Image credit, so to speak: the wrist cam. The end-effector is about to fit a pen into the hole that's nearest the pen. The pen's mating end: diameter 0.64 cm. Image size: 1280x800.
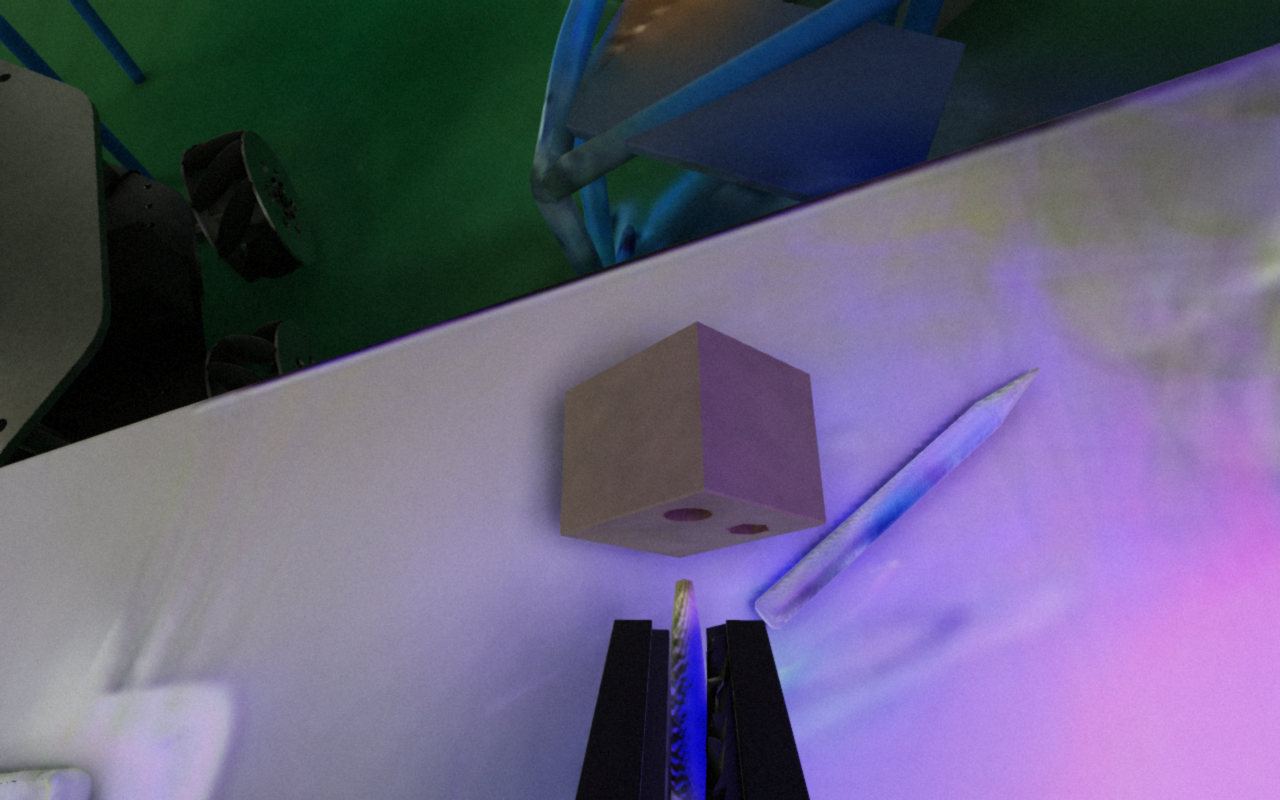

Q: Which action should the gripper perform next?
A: Shift the pen 1.3 mm away from the viewer. Then slide it straight in.
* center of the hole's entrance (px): (687, 514)
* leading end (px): (684, 578)
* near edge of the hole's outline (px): (687, 508)
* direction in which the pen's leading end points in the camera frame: [-0.01, -0.93, 0.38]
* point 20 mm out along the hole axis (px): (691, 618)
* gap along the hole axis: 12.8 mm
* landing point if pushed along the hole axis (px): (682, 513)
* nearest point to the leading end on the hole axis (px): (689, 579)
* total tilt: 2°
